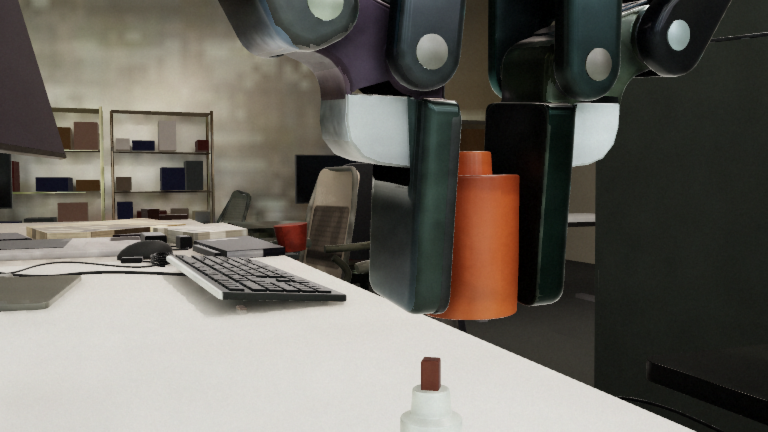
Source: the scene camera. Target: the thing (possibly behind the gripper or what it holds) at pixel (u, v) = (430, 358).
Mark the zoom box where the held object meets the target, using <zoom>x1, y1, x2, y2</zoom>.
<zoom>310, 130, 570, 390</zoom>
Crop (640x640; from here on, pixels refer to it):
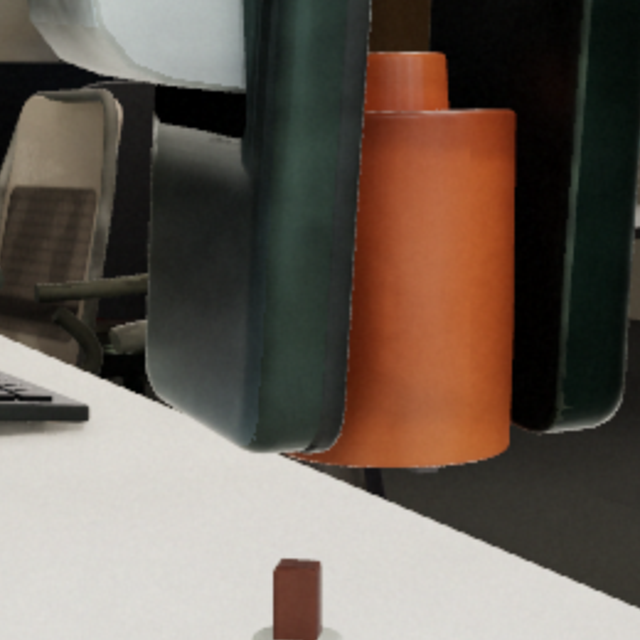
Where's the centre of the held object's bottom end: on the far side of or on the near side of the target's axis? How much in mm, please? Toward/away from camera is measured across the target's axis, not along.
Near side, 7 mm
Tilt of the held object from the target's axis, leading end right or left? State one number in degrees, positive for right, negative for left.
1
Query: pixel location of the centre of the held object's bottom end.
(390, 445)
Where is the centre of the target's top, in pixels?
(297, 563)
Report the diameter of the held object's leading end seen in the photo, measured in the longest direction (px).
237 px
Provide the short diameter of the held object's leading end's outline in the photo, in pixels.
44 px
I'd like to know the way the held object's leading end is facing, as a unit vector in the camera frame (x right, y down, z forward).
[0.02, 1.00, 0.05]
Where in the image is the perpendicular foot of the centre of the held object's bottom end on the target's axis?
(297, 429)
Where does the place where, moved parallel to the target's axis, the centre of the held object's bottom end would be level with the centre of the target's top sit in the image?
(390, 588)
